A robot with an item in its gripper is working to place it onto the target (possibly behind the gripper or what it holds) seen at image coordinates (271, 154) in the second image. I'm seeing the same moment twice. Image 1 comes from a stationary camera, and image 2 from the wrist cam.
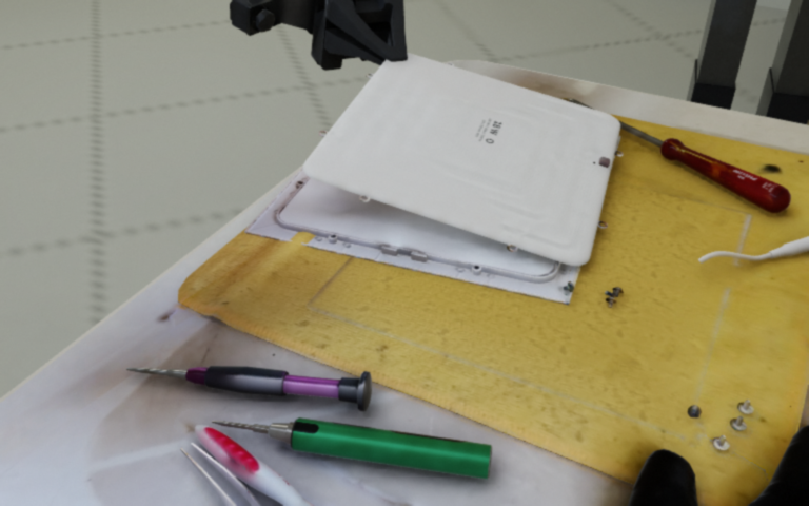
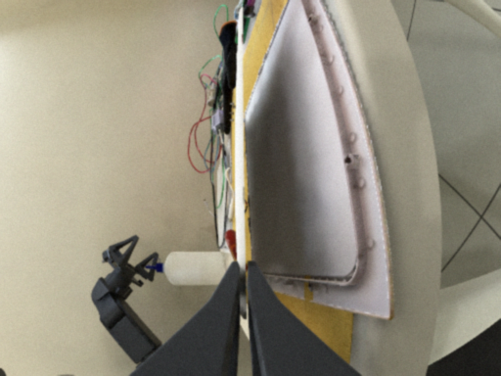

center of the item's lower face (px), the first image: (476, 144)
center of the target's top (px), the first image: (451, 175)
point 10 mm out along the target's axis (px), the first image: (451, 164)
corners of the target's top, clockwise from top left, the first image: (370, 97), (612, 135), (564, 288), (259, 223)
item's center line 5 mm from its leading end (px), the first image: (477, 139)
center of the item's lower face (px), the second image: (243, 176)
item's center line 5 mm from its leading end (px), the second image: (237, 176)
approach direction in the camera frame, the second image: [0.98, 0.01, 0.21]
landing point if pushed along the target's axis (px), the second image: (267, 176)
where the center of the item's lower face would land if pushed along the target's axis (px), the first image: (474, 170)
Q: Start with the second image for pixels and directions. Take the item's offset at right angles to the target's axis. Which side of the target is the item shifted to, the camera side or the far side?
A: The far side, 7.8 mm.
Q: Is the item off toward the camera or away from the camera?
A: away from the camera
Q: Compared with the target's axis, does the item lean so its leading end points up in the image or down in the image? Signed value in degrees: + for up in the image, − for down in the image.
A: +2
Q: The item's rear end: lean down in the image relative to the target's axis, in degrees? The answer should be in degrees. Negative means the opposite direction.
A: +2
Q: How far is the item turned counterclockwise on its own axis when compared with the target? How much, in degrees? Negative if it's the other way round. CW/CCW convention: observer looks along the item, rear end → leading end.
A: +1
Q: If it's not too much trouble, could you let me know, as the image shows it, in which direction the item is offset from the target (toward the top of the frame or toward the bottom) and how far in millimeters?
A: Toward the bottom of the frame, 18.2 mm
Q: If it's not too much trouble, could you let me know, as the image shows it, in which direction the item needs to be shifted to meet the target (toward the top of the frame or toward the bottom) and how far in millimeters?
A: Toward the top of the frame, 18.2 mm
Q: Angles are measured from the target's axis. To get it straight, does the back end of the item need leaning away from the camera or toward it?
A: Toward the camera
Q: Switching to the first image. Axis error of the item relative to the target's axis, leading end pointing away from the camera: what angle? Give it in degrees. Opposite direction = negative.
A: +5
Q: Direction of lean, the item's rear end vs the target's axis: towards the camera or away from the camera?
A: towards
